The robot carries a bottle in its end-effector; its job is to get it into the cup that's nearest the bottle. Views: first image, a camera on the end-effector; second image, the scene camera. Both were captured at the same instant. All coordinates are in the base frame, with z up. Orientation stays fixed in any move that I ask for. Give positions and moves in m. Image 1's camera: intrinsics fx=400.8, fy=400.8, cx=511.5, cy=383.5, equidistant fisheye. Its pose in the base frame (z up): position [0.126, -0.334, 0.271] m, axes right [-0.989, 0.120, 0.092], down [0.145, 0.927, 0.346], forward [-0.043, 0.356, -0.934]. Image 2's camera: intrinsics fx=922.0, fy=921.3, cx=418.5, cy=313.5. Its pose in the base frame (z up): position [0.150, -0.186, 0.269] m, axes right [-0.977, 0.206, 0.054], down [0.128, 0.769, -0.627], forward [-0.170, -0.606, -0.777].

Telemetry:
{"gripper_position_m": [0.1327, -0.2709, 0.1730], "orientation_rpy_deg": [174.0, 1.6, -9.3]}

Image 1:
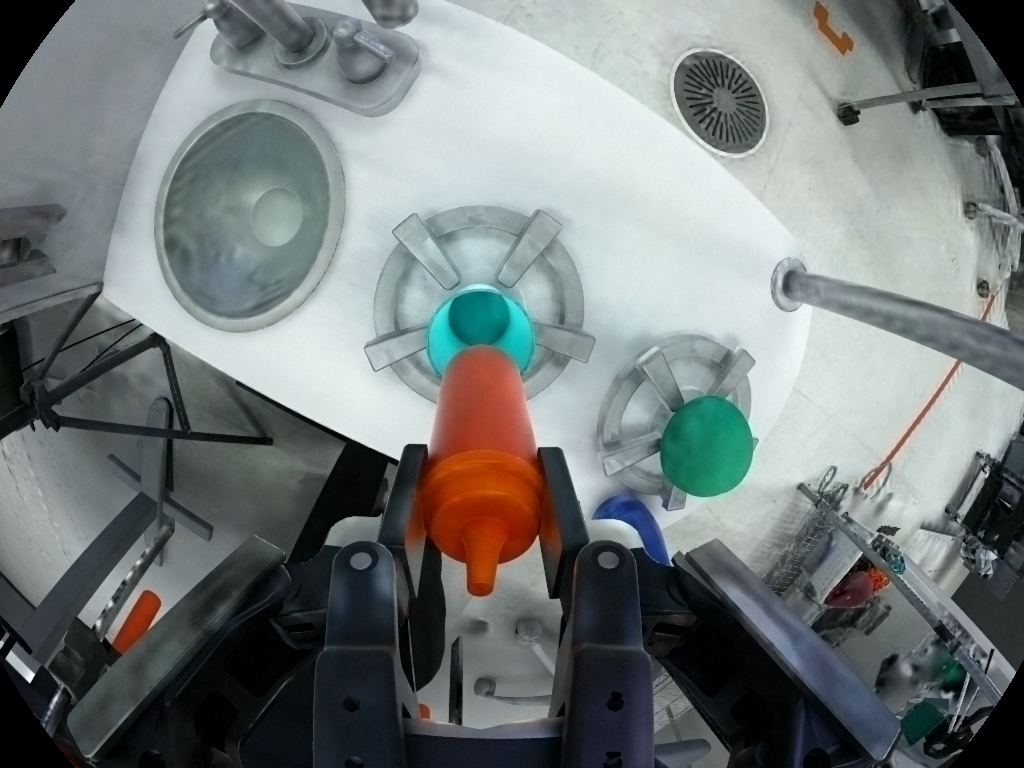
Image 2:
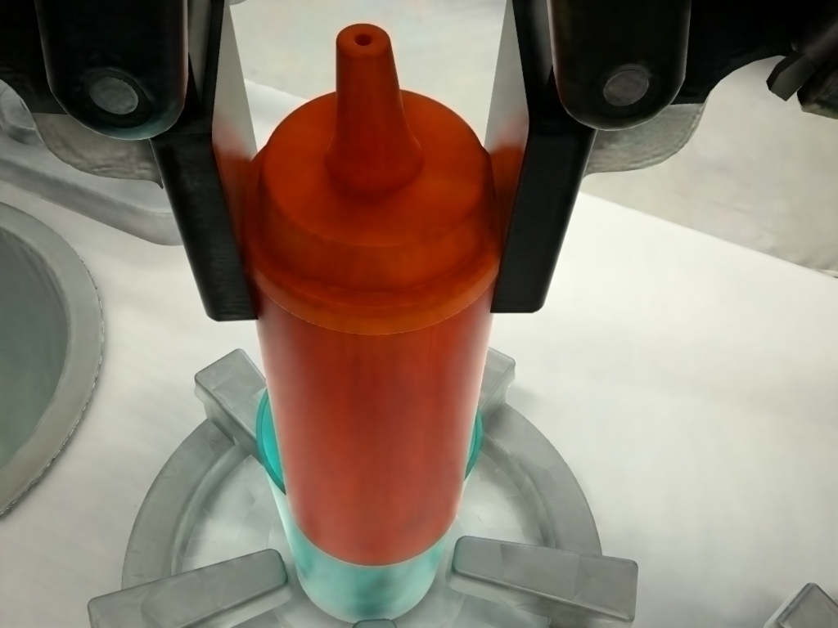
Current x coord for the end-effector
0.1327 m
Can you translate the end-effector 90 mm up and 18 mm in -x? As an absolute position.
[0.1147, -0.2709, 0.2630]
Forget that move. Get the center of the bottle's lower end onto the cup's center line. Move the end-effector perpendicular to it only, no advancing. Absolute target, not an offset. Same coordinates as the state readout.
[0.1307, -0.2877, 0.1730]
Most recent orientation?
[174.0, 1.6, -9.3]
